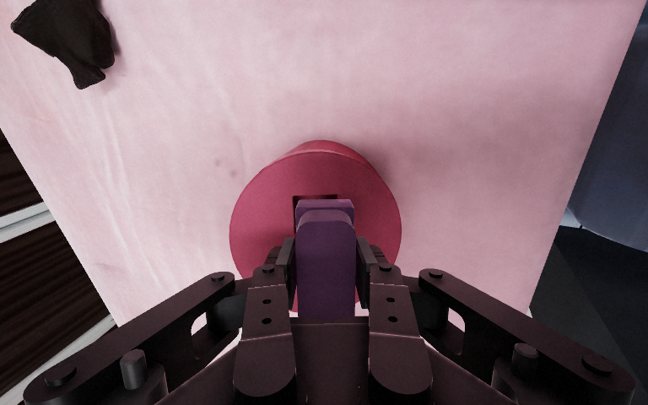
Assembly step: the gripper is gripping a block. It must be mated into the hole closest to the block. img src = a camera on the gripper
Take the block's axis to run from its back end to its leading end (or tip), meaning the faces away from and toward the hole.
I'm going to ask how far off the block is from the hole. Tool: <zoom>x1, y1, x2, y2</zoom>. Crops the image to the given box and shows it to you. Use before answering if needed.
<zoom>230, 130, 430, 330</zoom>
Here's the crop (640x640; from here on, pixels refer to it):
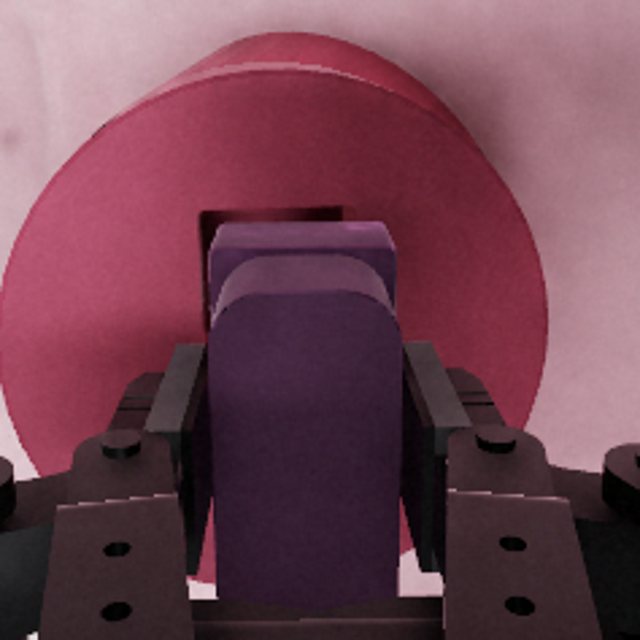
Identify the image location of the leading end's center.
[303, 380]
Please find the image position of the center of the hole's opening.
[280, 349]
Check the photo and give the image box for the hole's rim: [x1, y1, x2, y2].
[197, 205, 357, 484]
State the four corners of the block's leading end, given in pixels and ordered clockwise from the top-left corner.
[216, 223], [386, 221], [382, 524], [226, 526]
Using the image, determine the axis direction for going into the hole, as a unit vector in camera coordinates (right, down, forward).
[-0.09, -0.24, 0.97]
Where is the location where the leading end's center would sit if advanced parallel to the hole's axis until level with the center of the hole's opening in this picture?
[290, 326]
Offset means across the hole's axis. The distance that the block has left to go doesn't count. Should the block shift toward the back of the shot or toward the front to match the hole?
Toward the back
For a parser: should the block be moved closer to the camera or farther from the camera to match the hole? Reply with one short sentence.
It should be moved farther from the camera.
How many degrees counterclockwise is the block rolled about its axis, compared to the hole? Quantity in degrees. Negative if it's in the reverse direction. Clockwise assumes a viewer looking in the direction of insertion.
0
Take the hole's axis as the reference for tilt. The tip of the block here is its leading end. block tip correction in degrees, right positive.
-5
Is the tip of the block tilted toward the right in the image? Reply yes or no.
yes
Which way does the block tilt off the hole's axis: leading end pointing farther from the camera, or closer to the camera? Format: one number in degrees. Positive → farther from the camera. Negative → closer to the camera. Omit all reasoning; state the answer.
2
